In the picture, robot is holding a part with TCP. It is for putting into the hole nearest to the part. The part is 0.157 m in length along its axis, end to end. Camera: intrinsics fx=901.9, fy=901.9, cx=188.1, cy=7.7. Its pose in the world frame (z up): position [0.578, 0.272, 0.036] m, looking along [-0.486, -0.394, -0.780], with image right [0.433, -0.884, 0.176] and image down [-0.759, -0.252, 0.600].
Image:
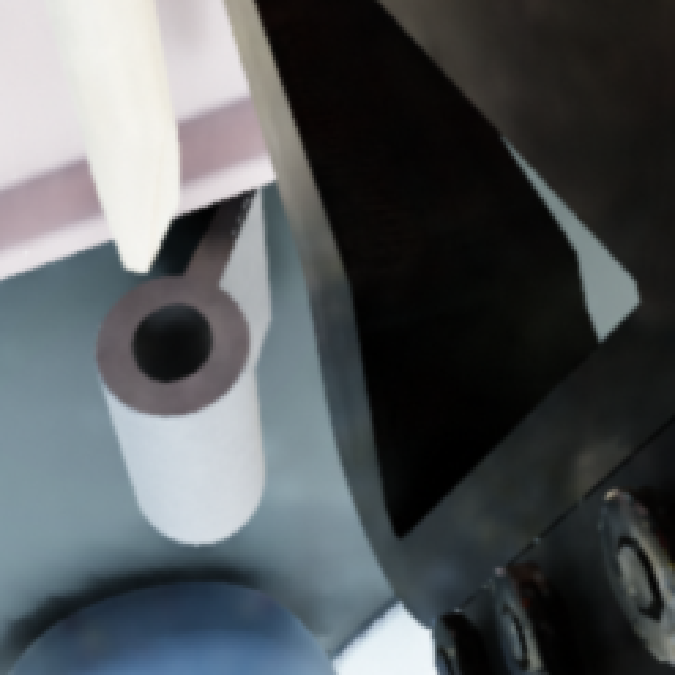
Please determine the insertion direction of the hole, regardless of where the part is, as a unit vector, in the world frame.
[-0.85, -0.53, 0.00]

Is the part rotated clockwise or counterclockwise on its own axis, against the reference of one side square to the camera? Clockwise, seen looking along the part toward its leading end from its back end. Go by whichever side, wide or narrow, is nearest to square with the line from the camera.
Clockwise

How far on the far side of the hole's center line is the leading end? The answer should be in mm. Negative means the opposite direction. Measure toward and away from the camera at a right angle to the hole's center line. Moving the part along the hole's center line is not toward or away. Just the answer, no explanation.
3

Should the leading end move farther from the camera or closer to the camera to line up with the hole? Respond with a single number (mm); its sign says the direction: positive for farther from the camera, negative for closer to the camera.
-3

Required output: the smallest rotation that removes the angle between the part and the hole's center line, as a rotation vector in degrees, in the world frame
[0, 1, -1]

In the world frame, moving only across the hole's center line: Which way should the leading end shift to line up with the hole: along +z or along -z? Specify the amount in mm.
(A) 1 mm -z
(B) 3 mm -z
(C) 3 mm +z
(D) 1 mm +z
C

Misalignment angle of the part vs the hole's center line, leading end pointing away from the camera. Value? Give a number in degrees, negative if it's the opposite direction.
1

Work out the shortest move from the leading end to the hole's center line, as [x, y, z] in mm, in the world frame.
[-0.1, 0.2, 2.7]

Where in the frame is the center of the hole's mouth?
(172, 341)

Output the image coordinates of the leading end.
(152, 236)

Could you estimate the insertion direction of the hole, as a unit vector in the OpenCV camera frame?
[0.10, 0.78, 0.62]

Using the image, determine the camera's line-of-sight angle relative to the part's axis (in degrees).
37°

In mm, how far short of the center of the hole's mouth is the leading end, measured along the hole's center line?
24 mm

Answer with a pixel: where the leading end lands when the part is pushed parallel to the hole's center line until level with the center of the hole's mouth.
(171, 326)

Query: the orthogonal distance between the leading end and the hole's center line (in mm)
3 mm
